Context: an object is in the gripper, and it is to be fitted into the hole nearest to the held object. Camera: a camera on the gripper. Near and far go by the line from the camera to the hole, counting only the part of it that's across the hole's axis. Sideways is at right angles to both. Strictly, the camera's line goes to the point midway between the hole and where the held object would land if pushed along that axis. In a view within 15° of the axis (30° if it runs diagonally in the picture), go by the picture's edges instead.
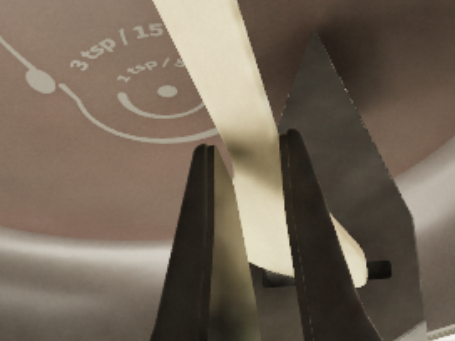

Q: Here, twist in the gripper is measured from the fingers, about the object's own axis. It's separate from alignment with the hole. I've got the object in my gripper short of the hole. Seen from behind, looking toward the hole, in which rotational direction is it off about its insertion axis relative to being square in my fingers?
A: Clockwise
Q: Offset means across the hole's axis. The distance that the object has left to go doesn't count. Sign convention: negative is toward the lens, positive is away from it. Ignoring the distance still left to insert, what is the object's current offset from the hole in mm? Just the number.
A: -1.8
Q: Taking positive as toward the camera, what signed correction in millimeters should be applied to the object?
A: -1.8 mm
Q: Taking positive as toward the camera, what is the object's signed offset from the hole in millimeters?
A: +1.8 mm
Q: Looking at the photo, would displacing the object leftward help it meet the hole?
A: No
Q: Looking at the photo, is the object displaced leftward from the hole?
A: Yes
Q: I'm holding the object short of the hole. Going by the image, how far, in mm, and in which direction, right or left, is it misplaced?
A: 4.2 mm, left
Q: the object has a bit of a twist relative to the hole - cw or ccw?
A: cw
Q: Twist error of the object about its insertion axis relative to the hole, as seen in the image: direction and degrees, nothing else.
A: clockwise 17°
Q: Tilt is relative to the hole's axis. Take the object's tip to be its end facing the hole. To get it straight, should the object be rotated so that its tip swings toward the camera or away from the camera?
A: Toward the camera
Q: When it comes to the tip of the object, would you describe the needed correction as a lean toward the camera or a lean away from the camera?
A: Toward
